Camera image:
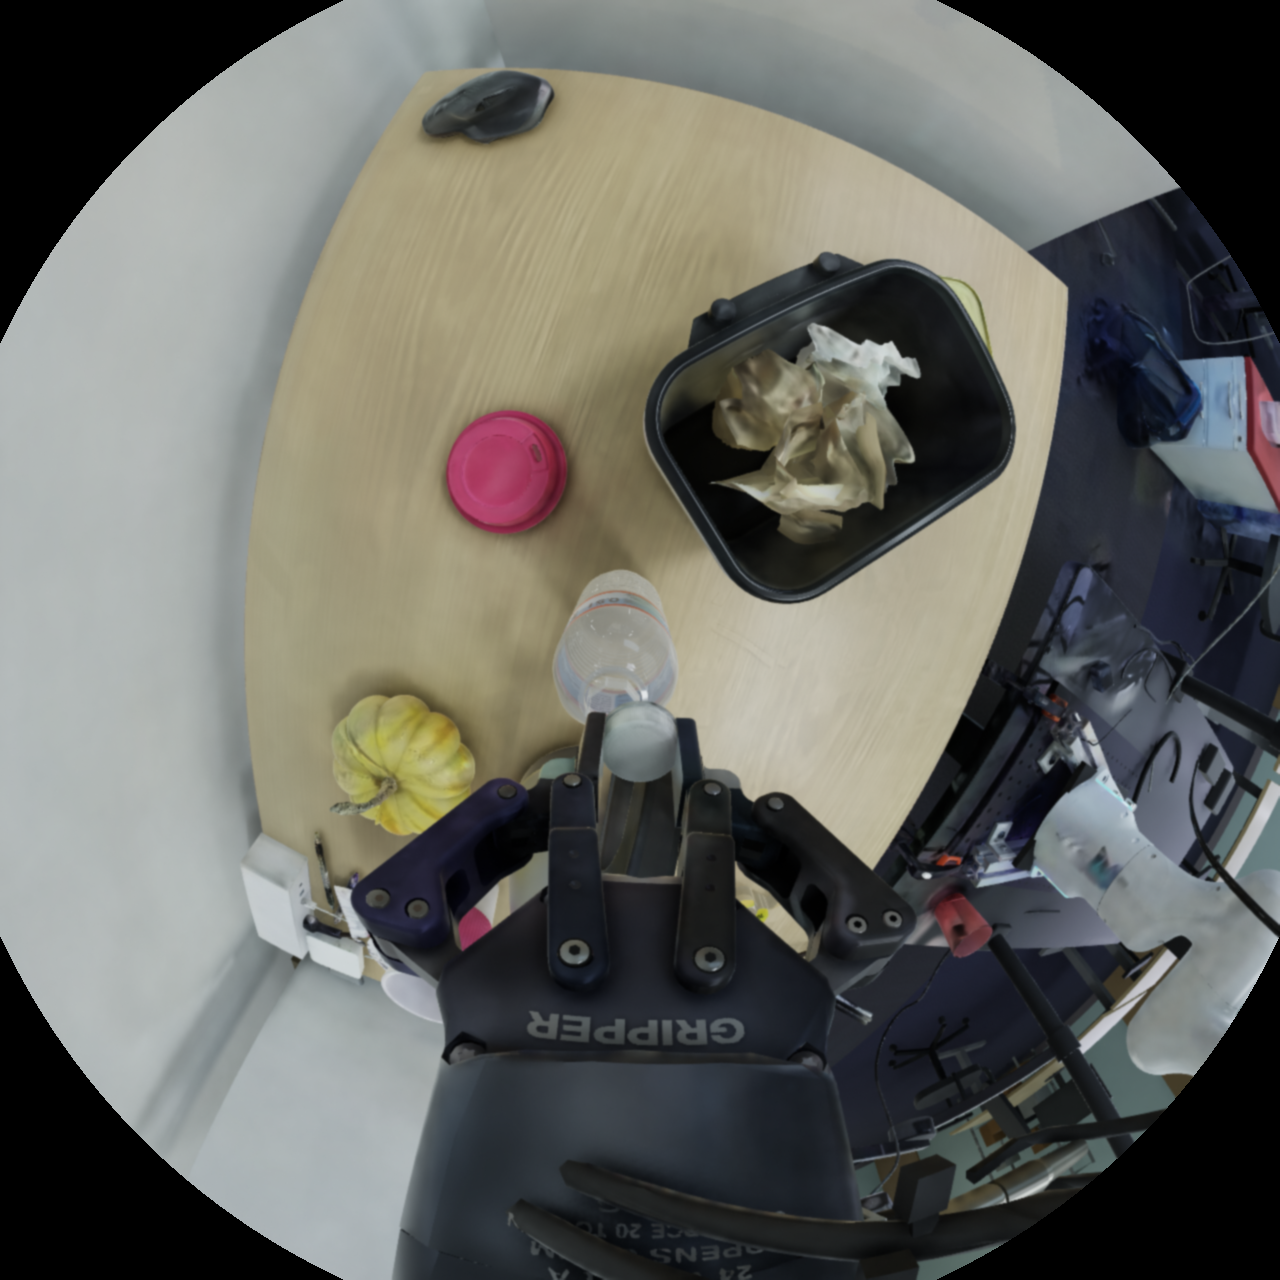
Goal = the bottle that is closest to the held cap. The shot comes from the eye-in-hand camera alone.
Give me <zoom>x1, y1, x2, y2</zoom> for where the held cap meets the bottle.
<zoom>540, 640, 730, 830</zoom>
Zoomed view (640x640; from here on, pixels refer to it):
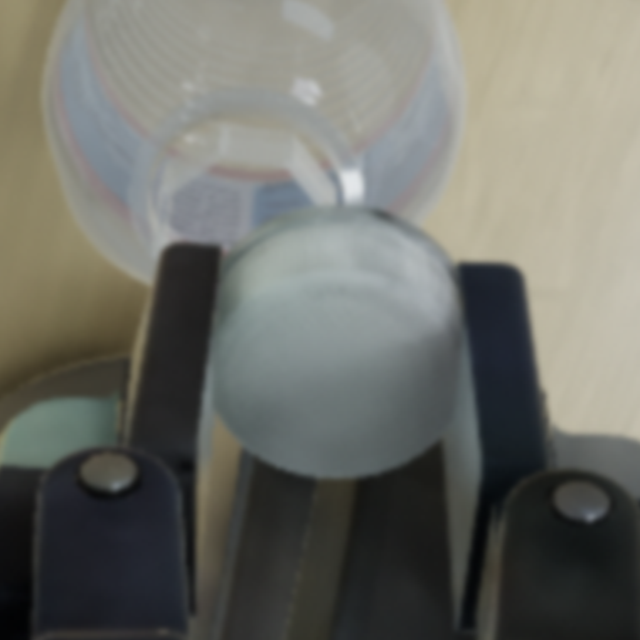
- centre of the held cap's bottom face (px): [337, 315]
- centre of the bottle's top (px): [243, 234]
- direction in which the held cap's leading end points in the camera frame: [0.00, -0.40, 0.92]
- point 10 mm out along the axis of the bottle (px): [241, 269]
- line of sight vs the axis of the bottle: 25°
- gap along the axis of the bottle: 24.5 mm
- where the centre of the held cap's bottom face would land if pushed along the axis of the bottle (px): [332, 223]

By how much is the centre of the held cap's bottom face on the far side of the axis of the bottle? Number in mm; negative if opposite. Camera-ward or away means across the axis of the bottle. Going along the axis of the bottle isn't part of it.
-1.7

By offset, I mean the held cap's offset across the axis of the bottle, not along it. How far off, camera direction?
1.7 mm too close to the camera.

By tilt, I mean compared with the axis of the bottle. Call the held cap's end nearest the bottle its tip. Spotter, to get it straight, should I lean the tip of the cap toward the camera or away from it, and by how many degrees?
Away from the camera, 7°
